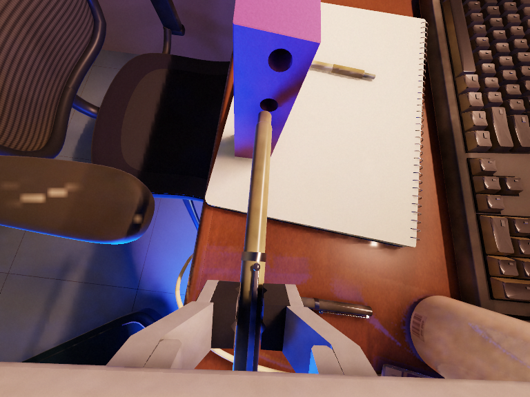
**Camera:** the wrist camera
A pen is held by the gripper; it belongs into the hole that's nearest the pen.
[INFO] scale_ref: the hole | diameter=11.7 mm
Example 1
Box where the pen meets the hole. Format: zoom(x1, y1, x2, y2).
zoom(210, 90, 310, 190)
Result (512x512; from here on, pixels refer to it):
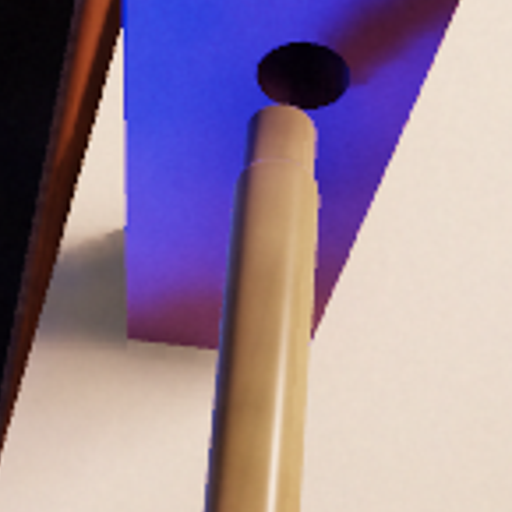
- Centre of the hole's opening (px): (303, 77)
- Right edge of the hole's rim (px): (350, 81)
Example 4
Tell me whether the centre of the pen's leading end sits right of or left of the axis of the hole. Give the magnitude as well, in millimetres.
Left, 2.4 mm
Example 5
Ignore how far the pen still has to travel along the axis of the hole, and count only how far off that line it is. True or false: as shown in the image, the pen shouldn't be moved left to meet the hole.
True
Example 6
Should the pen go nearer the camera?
Yes
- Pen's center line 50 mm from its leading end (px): (253, 489)
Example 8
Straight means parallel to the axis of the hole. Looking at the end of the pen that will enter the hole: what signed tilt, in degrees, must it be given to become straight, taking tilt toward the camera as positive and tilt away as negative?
7°
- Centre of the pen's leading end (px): (280, 129)
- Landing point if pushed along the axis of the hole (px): (283, 98)
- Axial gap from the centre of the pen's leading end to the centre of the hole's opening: 4.5 mm
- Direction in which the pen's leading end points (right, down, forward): [0.06, -0.94, 0.34]
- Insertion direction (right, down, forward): [0.06, -0.97, 0.22]
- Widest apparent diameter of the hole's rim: 95 px
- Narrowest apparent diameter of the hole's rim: 68 px
